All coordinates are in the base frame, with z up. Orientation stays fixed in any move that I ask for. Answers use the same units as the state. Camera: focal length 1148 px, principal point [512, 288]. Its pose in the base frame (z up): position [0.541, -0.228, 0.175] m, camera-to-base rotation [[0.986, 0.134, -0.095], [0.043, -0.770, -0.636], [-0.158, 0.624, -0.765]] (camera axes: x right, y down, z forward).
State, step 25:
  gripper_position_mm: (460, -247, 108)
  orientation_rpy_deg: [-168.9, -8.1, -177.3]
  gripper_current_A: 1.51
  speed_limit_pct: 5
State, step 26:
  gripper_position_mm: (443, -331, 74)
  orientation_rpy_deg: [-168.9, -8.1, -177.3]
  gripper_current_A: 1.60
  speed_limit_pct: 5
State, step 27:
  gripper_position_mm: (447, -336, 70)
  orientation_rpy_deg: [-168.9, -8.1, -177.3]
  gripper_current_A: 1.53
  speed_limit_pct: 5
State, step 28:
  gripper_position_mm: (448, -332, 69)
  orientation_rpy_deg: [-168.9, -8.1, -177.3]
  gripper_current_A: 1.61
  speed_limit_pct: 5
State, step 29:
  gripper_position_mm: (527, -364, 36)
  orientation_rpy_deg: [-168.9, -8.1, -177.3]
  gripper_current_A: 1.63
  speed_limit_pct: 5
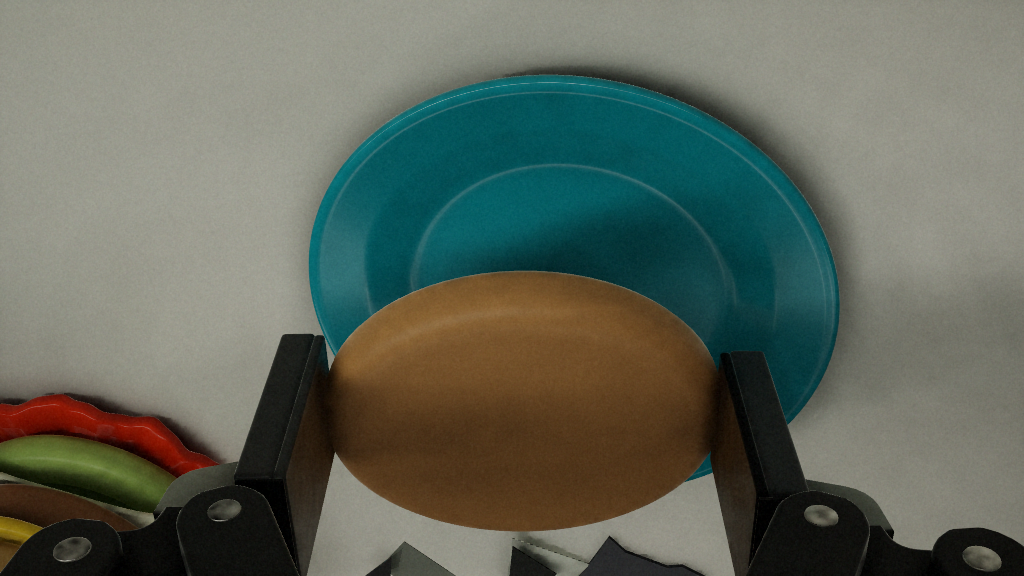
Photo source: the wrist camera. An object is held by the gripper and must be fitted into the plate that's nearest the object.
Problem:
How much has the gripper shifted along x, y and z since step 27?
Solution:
(80, -28, -34)

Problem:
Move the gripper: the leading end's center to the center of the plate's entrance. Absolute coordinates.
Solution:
(531, -369, 10)

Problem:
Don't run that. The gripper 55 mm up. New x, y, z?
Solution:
(527, -364, 91)
